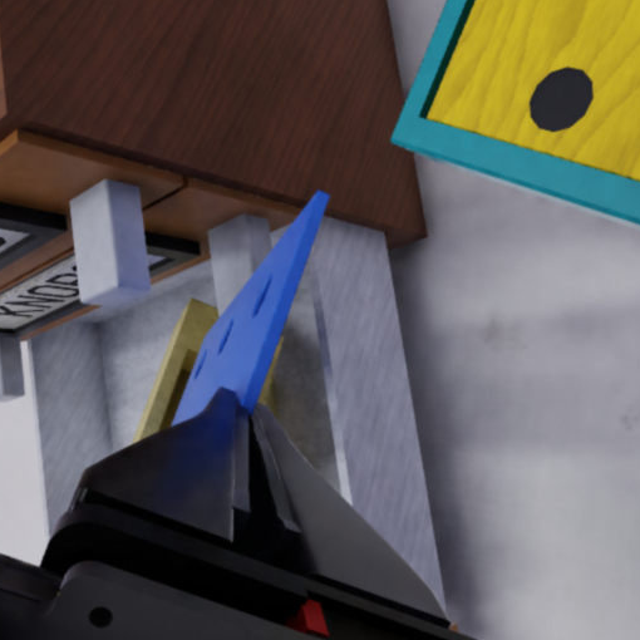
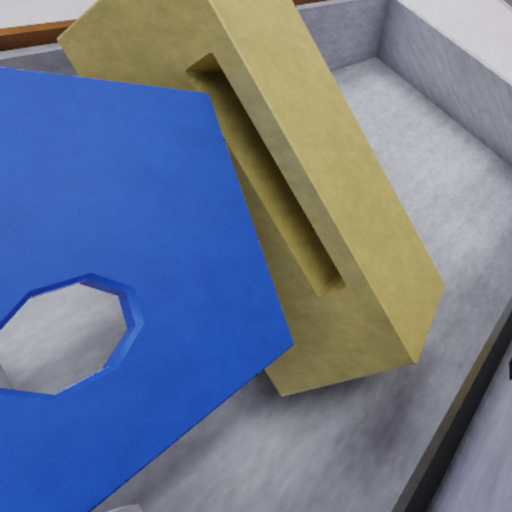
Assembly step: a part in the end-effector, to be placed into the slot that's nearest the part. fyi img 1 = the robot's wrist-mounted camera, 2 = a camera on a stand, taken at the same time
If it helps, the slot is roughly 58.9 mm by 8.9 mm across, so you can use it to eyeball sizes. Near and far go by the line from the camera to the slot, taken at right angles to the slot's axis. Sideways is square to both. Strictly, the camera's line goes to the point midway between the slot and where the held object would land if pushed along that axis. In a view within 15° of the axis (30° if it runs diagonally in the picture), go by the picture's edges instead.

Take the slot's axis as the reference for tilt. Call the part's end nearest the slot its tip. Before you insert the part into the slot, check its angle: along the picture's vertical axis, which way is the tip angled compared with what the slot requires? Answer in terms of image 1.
Up
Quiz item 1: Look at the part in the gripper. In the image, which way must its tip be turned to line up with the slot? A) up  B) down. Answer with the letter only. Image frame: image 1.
B
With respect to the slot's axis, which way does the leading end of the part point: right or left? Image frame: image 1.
Right
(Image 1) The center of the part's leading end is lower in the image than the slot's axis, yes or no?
No
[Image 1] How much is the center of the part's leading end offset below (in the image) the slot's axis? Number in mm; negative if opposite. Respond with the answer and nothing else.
-3.7
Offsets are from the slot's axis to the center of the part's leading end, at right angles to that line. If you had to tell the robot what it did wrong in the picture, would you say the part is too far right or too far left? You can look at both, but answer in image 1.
I'd say it's too far right.
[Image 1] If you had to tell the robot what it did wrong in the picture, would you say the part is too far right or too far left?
I'd say it's too far right.
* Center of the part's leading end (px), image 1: (185, 398)
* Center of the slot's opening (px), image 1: (175, 414)
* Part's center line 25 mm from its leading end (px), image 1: (196, 388)
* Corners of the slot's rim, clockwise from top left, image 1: (187, 348), (207, 356), (163, 486), (141, 477)
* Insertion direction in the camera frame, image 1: [-0.29, 0.36, 0.89]
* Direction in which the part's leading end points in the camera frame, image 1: [-0.19, 0.16, 0.97]
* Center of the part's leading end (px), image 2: (245, 214)
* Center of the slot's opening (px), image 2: (268, 181)
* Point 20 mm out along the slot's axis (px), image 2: (174, 225)
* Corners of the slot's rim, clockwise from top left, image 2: (184, 70), (211, 51), (347, 287), (318, 297)
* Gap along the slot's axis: 8.3 mm
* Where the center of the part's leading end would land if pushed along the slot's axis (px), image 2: (276, 198)
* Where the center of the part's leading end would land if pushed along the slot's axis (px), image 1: (179, 406)
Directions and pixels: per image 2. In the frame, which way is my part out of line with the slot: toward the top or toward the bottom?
bottom
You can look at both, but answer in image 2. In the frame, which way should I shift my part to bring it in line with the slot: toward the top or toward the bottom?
top
